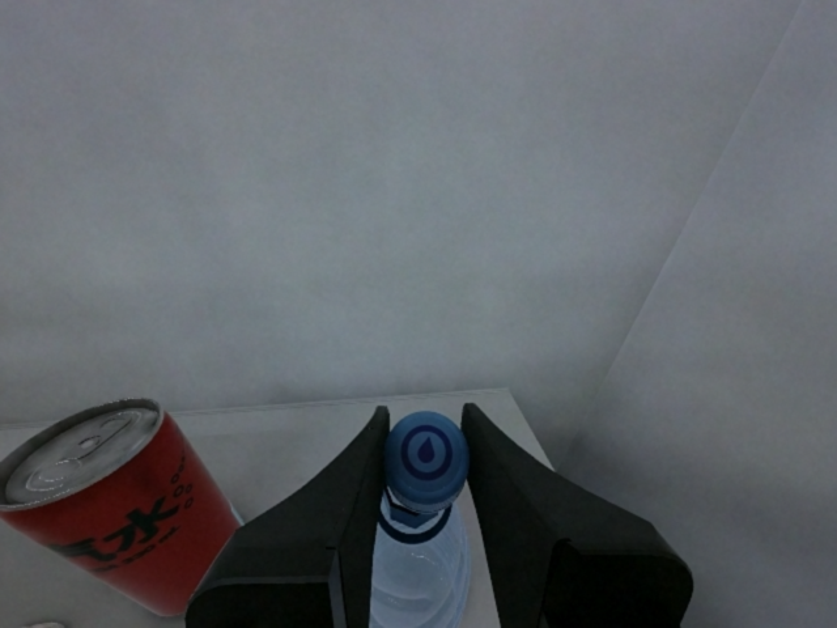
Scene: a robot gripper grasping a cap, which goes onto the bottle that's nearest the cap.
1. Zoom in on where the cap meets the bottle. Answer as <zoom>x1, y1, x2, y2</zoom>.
<zoom>350, 380, 510, 540</zoom>
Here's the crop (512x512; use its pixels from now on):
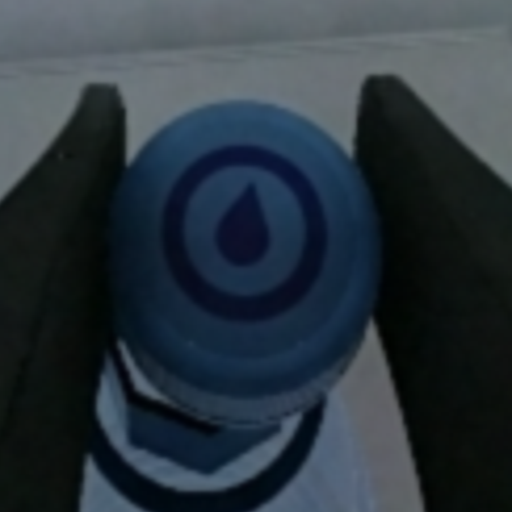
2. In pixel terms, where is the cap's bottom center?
(240, 267)
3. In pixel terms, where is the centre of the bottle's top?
(201, 312)
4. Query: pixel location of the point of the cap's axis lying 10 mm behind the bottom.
(243, 237)
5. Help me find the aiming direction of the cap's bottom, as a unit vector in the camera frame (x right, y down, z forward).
[-0.01, 0.73, 0.68]
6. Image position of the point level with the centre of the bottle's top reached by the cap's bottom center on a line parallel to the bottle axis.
(238, 295)
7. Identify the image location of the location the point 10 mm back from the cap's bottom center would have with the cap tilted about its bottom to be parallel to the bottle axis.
(244, 217)
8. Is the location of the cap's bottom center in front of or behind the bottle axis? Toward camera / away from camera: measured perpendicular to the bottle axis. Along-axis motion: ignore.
Behind
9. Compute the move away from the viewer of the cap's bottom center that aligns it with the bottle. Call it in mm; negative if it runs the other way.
-2.3
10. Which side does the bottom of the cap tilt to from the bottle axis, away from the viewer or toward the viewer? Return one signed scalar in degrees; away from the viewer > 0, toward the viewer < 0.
13
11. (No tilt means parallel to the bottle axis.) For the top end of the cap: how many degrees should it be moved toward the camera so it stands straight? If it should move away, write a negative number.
-13°
